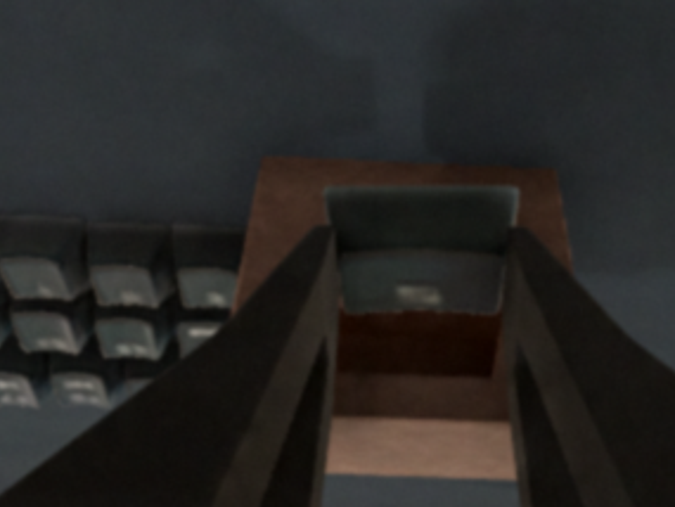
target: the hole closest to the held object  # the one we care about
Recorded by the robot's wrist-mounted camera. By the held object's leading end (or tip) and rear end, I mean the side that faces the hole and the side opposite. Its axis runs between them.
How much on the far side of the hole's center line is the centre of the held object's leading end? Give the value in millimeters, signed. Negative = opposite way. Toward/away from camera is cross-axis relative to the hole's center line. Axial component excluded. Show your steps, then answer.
Leading end at (421, 289), hole at (415, 337)
Gap along the axis ≈ 13.0 mm
Pushed straight in, it lands at (415, 334)
Its miss has a component of 2.8 px away from the camera
Scale that way ≈ 5.74 px/mm
Offset = 2.8 / 5.74 = 0.5 mm
So: +0.5
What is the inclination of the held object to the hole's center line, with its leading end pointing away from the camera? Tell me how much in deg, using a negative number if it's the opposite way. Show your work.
If it were straight, the held object would be seen about 33° from end-on
It's seen about 36° from end-on
Its rear end leans 36 - 33 = 3° away from the camera, so its leading end points toward the camera
So: -3
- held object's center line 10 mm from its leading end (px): (421, 246)
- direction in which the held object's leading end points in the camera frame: [0.01, 0.80, 0.60]
